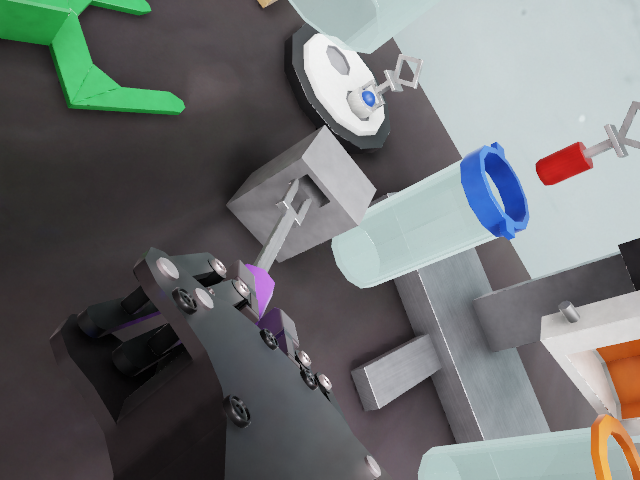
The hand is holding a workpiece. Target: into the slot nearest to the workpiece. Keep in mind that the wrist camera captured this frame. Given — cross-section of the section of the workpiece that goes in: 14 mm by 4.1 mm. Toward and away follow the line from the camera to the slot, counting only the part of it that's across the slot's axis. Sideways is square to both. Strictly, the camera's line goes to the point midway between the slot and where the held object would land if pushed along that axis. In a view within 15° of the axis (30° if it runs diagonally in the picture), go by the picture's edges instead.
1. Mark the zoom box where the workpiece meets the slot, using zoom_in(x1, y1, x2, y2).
zoom_in(180, 130, 330, 280)
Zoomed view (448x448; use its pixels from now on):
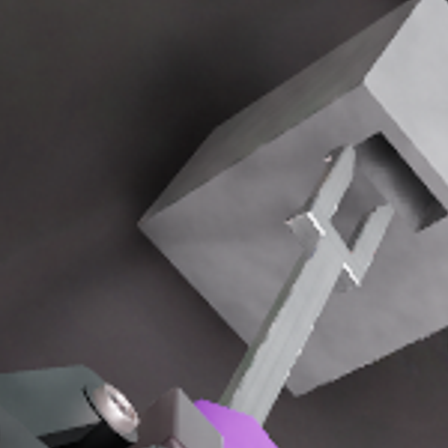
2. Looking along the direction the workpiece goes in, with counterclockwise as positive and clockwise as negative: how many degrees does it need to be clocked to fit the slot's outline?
8°
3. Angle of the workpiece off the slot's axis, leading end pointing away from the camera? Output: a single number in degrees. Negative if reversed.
+8
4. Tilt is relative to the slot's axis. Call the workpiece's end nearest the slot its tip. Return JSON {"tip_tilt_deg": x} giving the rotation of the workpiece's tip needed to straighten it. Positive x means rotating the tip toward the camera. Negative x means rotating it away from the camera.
{"tip_tilt_deg": 8}
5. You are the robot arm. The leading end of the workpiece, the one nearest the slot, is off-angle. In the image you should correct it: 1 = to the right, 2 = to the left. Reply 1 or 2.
1
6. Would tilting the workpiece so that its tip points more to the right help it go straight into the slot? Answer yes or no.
yes
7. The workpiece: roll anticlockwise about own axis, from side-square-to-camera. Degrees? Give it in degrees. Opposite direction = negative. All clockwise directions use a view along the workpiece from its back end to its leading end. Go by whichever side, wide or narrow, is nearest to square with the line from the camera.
-32
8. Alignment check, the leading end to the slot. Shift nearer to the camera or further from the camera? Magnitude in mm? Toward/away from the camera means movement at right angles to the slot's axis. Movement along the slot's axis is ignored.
further, 0.2 mm
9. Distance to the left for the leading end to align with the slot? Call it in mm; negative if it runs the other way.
-4.9
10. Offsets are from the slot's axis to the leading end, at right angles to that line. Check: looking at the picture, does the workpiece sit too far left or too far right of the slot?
Too far left
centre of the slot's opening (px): (398,183)
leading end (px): (362,181)
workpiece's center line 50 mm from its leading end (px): (265,363)
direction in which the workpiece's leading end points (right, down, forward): [0.23, -0.56, 0.79]
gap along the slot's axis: 4.7 mm
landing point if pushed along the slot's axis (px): (373,165)
